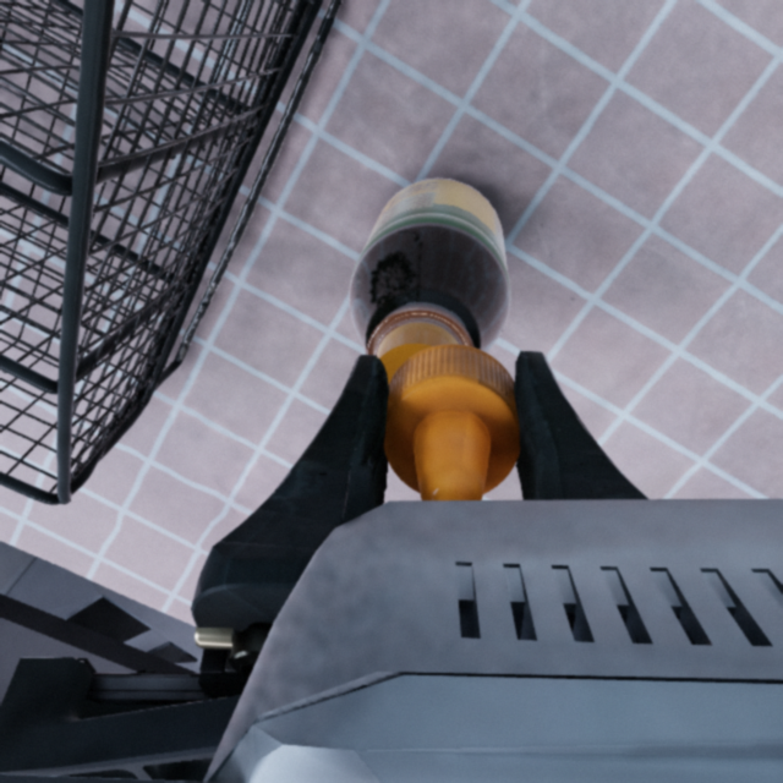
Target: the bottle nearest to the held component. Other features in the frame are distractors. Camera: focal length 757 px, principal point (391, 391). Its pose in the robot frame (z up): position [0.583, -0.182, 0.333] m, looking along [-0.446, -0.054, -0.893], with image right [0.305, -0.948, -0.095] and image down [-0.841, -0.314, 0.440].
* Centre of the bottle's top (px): (416, 387)
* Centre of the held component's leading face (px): (451, 406)
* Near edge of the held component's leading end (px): (458, 343)
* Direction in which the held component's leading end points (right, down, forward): [0.08, -0.37, 0.92]
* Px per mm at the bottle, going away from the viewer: 3.4
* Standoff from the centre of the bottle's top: 20.3 mm
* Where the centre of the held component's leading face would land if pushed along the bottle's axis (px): (453, 370)
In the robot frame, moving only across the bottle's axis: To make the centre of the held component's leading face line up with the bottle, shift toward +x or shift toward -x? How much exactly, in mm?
8.0 mm -x
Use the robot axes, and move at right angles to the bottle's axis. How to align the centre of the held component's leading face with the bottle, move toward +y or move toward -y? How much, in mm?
7.6 mm +y
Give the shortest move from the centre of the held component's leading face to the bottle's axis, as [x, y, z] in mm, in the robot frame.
[-8.0, 7.6, 0.0]
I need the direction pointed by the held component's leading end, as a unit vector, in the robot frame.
[-0.07, -0.01, -1.00]
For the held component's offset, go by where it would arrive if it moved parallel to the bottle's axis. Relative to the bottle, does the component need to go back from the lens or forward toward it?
Back from the lens, 5.9 mm.
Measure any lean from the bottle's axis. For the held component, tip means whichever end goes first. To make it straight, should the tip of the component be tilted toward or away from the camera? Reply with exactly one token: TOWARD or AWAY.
TOWARD
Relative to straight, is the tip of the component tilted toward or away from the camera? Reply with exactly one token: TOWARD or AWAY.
AWAY
